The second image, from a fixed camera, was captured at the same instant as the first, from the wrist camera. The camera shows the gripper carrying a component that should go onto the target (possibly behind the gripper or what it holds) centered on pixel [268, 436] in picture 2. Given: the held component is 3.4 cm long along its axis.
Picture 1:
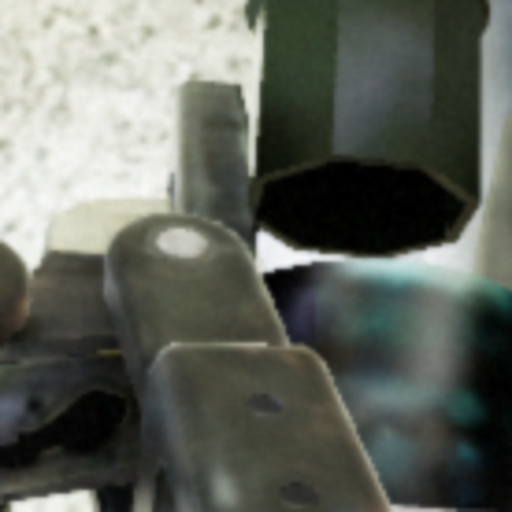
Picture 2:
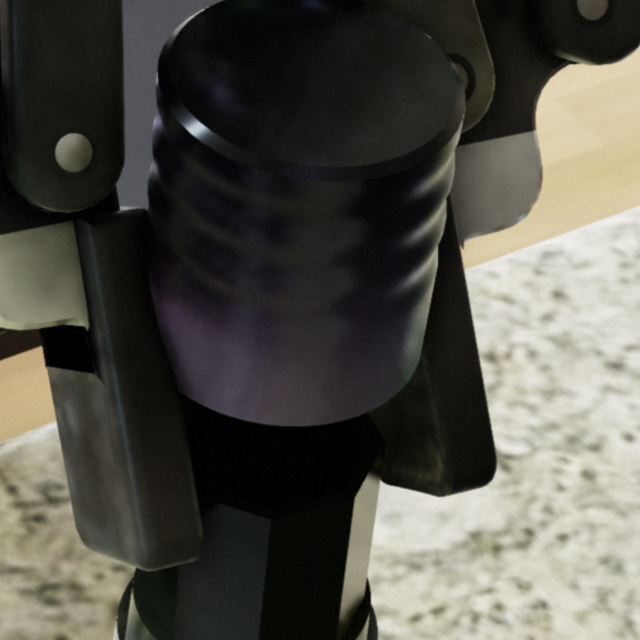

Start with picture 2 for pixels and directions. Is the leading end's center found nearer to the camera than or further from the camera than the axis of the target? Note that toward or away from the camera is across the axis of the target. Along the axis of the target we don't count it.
Further

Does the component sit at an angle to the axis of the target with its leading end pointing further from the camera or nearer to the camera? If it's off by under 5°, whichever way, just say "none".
none

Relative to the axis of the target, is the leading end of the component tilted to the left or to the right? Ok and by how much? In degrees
Left, 1°

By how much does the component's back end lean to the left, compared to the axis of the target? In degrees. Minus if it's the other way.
-1
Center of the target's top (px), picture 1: [358, 210]
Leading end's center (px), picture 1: [372, 318]
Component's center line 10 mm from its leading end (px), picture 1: [370, 411]
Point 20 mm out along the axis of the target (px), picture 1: [352, 385]
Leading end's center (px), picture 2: [279, 327]
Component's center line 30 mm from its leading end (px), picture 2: [308, 106]
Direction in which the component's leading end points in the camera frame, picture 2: [-0.16, 0.68, 0.71]
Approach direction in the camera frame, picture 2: [-0.14, 0.69, 0.71]
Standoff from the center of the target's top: 13.4 mm
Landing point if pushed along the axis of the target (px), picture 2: [270, 418]
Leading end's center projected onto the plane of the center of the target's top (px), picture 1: [376, 201]
